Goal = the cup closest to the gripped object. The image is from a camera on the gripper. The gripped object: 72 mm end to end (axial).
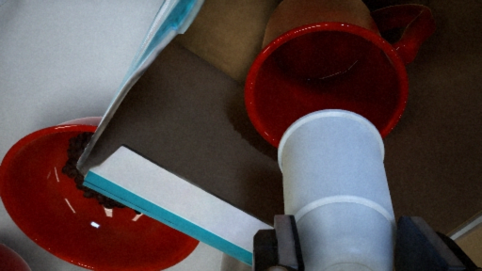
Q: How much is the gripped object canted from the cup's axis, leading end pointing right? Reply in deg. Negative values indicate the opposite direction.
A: -1

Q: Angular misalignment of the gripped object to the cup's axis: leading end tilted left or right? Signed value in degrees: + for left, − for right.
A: 1
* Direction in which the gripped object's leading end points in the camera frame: [0.08, -0.55, 0.83]
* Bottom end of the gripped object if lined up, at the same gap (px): [331, 175]
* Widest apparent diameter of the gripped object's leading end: 105 px
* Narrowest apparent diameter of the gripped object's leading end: 84 px
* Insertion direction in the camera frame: [0.09, -0.60, 0.80]
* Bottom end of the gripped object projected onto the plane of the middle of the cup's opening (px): [323, 78]
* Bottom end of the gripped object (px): [329, 152]

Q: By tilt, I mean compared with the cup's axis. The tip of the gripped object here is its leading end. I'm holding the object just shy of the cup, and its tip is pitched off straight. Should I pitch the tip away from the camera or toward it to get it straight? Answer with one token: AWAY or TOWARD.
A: TOWARD

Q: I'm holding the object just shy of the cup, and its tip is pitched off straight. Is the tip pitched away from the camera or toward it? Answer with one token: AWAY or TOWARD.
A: AWAY
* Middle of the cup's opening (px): [324, 99]
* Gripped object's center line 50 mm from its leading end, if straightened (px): [337, 240]
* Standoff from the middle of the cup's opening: 64 mm
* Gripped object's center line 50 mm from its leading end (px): [340, 234]

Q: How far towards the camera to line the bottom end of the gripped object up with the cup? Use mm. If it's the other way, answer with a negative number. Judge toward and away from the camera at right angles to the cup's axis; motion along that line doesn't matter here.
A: -13
